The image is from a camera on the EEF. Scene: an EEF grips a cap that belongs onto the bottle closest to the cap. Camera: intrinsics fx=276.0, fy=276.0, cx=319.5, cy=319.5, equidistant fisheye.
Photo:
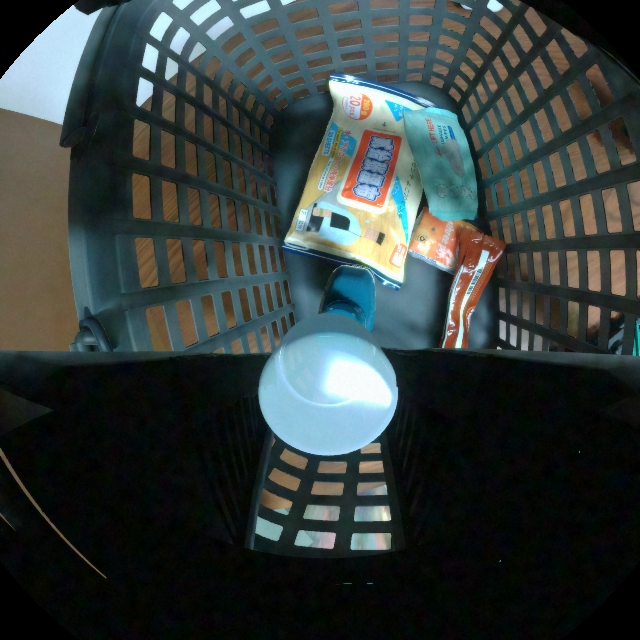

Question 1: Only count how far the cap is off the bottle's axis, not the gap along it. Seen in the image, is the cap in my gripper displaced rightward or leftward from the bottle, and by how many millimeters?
Rightward, 5 mm
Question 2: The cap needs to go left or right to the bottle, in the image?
Left
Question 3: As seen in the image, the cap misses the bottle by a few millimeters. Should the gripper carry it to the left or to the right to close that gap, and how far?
To the left, 5 mm
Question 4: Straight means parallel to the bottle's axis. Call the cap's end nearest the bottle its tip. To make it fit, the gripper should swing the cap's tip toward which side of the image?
Right
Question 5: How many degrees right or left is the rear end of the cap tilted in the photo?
9° right.
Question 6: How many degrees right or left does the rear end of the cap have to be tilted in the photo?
9° left.
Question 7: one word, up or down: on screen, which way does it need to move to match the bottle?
down
